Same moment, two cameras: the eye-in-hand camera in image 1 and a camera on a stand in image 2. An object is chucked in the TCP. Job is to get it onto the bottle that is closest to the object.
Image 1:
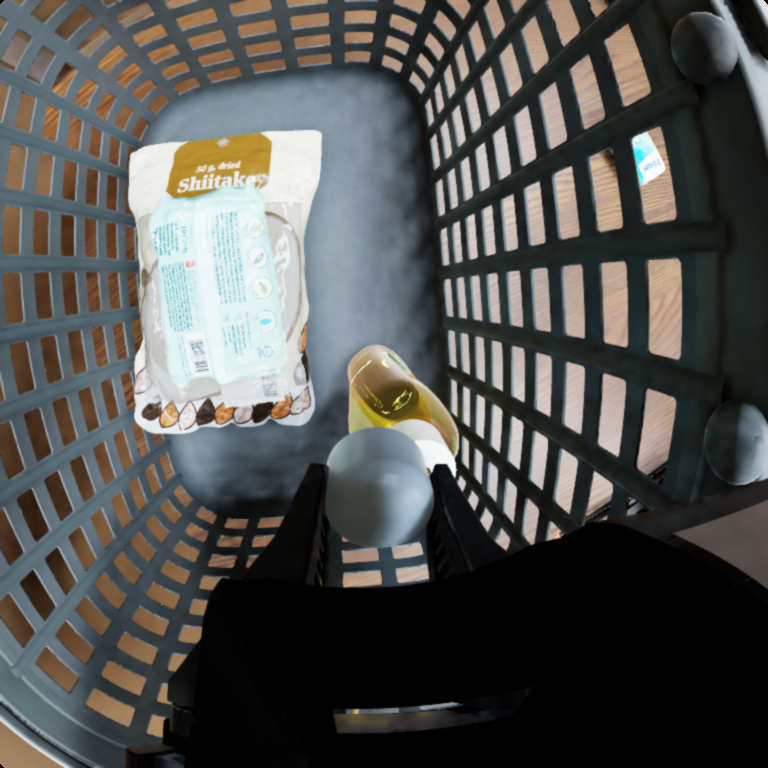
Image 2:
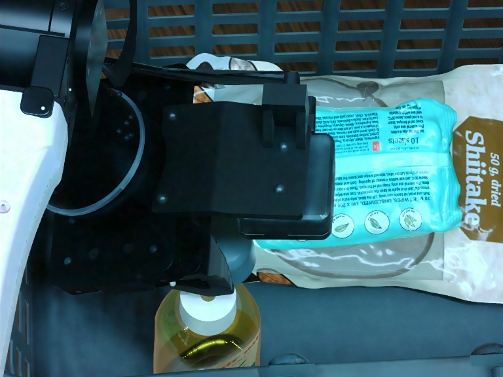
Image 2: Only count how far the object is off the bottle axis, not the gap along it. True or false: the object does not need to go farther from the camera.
True
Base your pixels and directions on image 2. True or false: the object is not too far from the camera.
False
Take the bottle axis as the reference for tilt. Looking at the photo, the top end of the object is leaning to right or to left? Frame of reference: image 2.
left
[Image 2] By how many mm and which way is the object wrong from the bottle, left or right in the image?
7 mm right
